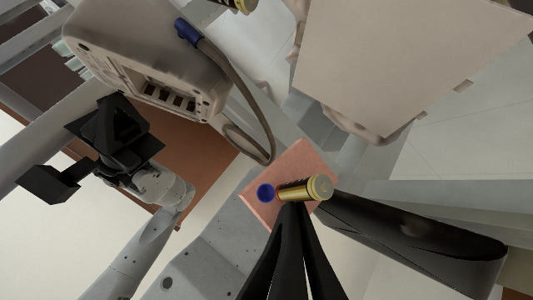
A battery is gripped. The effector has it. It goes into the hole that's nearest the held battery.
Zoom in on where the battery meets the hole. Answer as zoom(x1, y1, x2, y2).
zoom(240, 150, 350, 260)
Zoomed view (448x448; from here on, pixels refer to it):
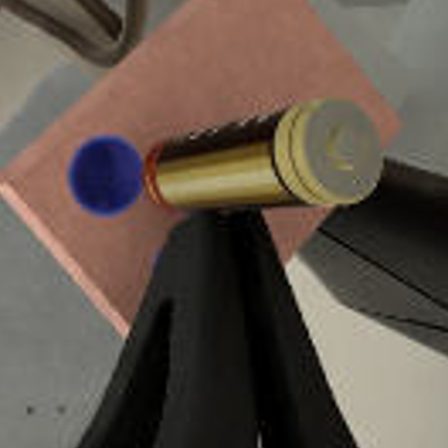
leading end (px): (174, 175)
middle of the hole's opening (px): (106, 175)
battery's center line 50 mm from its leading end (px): (350, 147)
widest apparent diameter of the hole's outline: 74 px
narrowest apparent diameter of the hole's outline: 67 px
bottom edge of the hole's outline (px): (102, 212)
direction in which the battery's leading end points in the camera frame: [-0.39, 0.28, 0.88]
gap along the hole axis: 22.0 mm
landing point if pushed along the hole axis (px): (131, 171)
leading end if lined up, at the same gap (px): (146, 180)
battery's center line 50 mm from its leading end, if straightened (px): (336, 192)
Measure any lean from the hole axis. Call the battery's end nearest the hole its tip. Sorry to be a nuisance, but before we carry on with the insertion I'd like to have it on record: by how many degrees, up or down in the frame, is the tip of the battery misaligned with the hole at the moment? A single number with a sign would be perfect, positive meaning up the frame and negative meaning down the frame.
-7°
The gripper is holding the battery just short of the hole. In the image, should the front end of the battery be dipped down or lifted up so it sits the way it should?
up
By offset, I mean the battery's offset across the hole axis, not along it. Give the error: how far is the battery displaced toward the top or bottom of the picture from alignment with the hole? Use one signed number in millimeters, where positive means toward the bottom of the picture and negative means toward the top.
-1.3 mm
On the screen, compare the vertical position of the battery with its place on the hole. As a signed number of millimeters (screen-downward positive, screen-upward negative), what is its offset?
-1.3 mm
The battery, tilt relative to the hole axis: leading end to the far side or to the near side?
near side
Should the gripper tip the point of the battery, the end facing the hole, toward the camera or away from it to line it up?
Away from it
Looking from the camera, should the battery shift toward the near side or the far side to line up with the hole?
Near side
